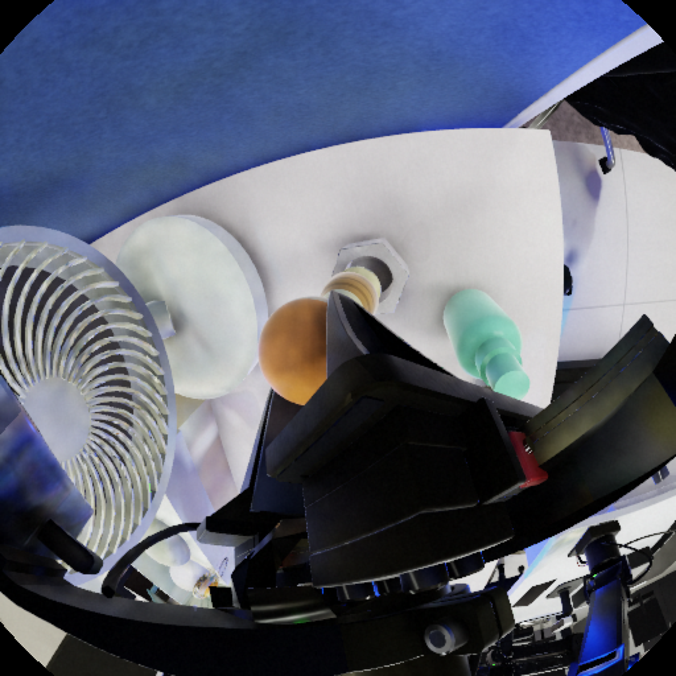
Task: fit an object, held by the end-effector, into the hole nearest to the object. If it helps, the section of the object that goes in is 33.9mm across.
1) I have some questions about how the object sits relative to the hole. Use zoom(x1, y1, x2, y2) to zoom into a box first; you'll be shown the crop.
zoom(250, 200, 450, 400)
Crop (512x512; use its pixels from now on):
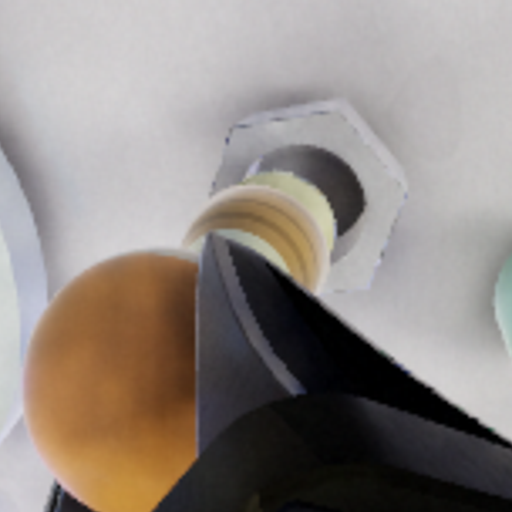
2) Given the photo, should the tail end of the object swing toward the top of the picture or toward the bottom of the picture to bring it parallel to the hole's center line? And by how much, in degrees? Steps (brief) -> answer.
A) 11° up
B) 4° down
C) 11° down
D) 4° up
Leading end at [276, 227]
50 mm back along its center line: [218, 306]
If it were straight, that would be at [243, 290]
The difference has a component of 18.6 px toward the bottom of the picture
At about 4.86 px/mm, that's 18.6 / 4.86 = 3.8 mm
Its tail end leans asin(3.8 / 50) = 4° that way, so its leading end points toward the top of the picture
=> D
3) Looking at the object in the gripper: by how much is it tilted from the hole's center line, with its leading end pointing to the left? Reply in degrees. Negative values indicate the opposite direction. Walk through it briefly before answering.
Leading end at [276, 227]
50 mm back along its center line: [218, 306]
If it were straight, that would be at [243, 290]
The difference has a component of 25.4 px to the left
At about 5.08 px/mm, that's 25.4 / 5.08 = 5.0 mm
Its tail end leans asin(5.0 / 50) = 6° that way, so its leading end points to the right
=> -6
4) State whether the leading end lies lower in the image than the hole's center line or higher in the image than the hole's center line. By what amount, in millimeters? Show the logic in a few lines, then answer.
Leading end at [276, 227], hole at [301, 208]
Gap along the axis ≈ 12.3 mm
Pushed straight in, it lands at [282, 217]
Its miss has a component of 9.2 px toward the bottom of the picture
Scale that way ≈ 3.64 px/mm
Offset = 9.2 / 3.64 = 2.5 mm
=> lower, 2.5 mm
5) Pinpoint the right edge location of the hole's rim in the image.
[366, 212]
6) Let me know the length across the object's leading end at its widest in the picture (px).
118 px
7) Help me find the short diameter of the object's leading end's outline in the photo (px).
108 px
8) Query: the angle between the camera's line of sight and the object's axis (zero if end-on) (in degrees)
22°
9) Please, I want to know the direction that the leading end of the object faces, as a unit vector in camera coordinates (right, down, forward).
[0.29, -0.45, 0.85]
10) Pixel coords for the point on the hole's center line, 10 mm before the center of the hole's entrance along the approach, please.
[297, 217]
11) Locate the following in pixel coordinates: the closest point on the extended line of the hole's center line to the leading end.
[296, 219]
